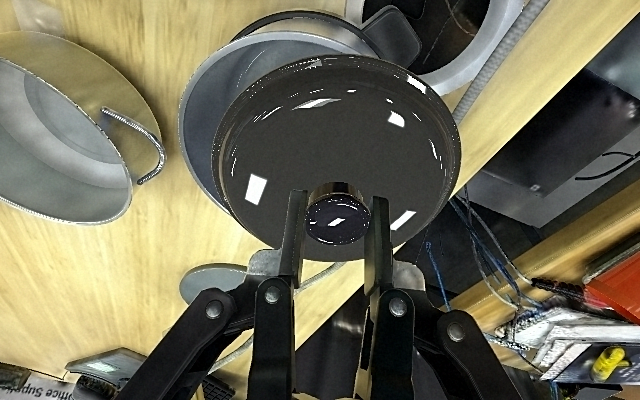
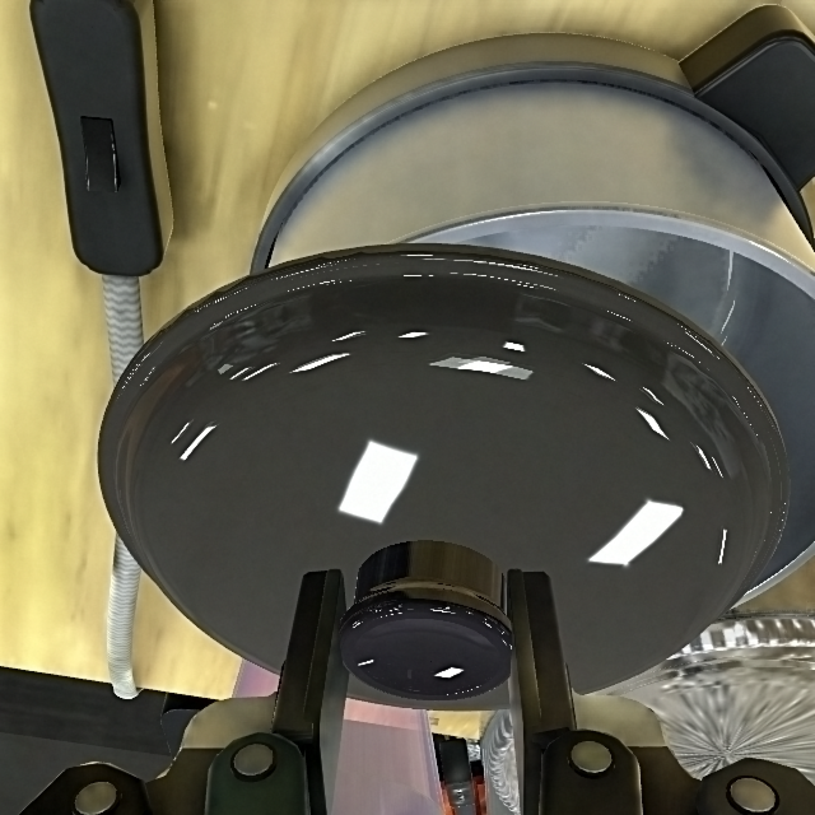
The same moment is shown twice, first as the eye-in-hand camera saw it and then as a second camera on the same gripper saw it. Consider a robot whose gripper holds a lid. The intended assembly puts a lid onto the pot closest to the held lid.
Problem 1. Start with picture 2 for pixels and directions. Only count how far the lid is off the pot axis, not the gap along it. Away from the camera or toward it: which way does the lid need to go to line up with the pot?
away
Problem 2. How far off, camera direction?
4.4 mm too close to the camera.
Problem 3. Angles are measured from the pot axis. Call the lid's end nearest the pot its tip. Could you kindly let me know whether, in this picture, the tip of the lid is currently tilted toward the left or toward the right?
The tip is tilted toward the right.
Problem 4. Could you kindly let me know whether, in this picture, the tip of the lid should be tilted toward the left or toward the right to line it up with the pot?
The tip should be tilted toward the left.
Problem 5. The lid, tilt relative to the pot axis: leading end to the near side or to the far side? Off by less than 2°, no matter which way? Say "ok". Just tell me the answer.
ok
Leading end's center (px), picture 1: [334, 184]
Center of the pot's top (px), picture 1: [296, 164]
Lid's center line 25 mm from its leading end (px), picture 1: [336, 219]
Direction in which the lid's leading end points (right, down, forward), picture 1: [0.01, -0.66, 0.75]
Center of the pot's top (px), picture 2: [545, 486]
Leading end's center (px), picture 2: [435, 519]
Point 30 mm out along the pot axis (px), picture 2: [562, 622]
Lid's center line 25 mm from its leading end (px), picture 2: [427, 640]
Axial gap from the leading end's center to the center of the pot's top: 9.9 mm
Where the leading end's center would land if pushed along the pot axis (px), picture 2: [435, 478]
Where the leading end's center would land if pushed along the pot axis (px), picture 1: [335, 173]
